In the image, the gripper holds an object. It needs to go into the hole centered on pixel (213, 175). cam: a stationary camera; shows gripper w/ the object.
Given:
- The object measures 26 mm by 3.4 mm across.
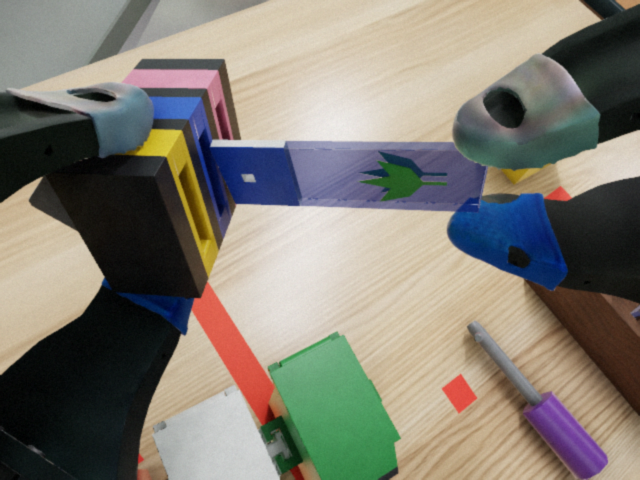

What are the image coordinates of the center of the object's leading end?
(224, 173)
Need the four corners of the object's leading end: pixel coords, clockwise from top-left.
(211, 138), (237, 196), (235, 204), (208, 147)
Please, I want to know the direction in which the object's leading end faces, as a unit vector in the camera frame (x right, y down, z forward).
[-0.98, -0.05, 0.21]
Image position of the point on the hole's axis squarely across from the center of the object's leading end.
(217, 175)
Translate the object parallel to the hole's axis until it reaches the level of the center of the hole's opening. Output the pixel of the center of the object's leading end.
(219, 173)
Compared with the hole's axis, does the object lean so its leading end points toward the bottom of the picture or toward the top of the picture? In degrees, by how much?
0°
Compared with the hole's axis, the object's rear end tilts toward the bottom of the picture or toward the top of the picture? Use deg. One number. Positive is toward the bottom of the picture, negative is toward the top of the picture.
0
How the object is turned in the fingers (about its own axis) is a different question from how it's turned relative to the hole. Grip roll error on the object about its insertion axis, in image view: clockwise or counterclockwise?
counterclockwise
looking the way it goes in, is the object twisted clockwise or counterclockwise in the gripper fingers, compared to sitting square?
counterclockwise
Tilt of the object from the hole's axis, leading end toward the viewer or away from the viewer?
away
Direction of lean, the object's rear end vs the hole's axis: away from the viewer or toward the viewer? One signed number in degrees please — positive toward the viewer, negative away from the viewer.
4
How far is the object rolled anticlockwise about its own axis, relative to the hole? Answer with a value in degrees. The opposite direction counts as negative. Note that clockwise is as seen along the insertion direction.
11
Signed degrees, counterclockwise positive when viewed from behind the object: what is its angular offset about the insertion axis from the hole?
+11
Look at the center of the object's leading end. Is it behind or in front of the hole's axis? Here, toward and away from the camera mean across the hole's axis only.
behind
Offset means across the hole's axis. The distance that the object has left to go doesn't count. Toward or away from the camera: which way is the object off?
Away from the camera
